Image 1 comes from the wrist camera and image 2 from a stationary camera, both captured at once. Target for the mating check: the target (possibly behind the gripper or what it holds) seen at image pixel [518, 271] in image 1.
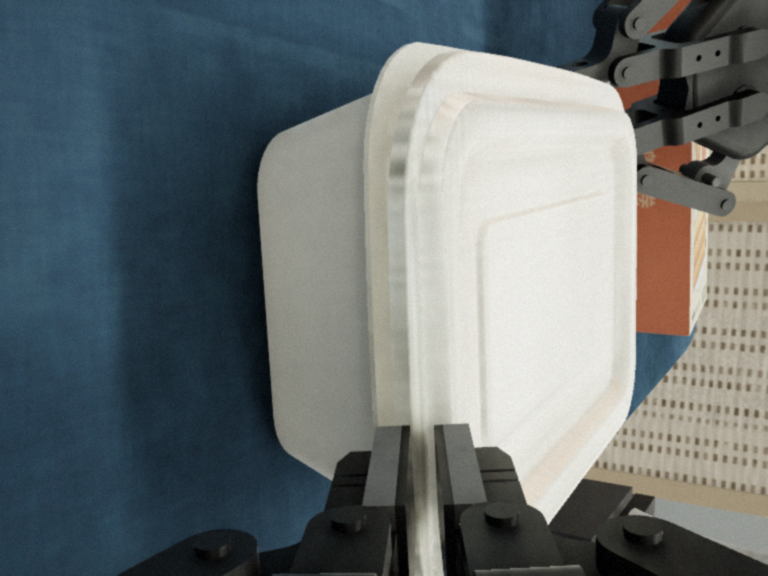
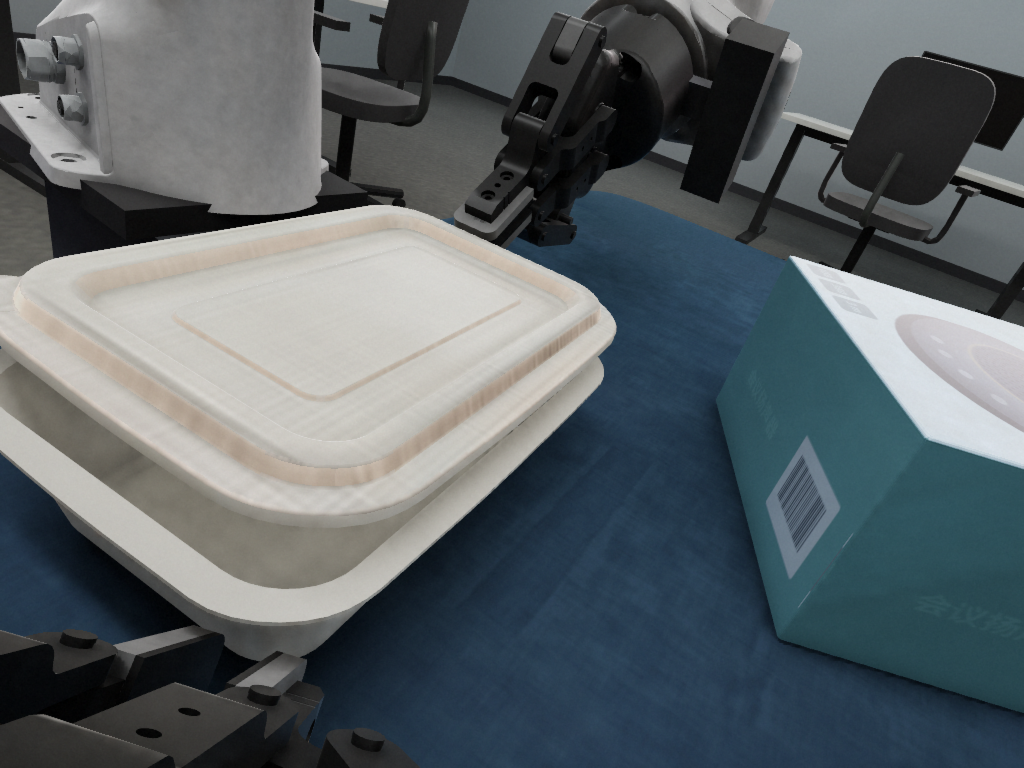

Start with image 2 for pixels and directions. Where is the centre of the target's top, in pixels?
[359, 364]
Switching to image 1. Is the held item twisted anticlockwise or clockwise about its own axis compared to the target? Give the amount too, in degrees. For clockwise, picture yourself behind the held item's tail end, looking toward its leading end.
0.1 degrees clockwise
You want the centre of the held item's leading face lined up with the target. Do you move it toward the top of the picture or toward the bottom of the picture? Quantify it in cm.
0.72 cm up
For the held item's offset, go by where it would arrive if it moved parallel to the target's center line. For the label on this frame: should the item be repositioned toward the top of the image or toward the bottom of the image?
Top
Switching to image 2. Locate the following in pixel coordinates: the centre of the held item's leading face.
[376, 314]
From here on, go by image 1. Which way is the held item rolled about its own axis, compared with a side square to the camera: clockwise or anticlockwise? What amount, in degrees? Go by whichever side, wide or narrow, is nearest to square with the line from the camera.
11.1 degrees anticlockwise
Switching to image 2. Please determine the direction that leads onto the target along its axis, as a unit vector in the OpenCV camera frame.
[-0.25, 0.83, 0.50]
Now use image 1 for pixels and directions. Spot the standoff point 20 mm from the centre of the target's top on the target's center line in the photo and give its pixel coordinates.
[581, 274]
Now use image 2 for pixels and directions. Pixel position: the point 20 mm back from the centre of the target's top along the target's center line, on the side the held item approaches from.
[367, 310]
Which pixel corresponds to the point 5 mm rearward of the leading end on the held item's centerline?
[378, 301]
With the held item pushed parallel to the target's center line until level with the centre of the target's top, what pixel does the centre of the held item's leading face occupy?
[371, 347]
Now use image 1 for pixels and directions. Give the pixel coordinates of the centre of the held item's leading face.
[545, 296]
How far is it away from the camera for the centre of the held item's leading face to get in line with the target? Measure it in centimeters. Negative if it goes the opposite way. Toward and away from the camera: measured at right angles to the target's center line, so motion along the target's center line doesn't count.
1.10
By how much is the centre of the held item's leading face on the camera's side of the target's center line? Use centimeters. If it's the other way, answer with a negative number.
1.10
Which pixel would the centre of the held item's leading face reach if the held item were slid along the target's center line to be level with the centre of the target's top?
[504, 294]
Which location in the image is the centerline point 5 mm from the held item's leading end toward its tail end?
[562, 297]
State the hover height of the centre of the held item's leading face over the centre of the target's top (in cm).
1.27
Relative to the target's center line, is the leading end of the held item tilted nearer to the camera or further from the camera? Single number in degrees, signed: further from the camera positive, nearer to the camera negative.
0.7
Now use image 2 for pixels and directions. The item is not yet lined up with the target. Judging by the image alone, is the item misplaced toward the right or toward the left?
Toward the right
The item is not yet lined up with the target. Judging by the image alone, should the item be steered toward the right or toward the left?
Toward the left
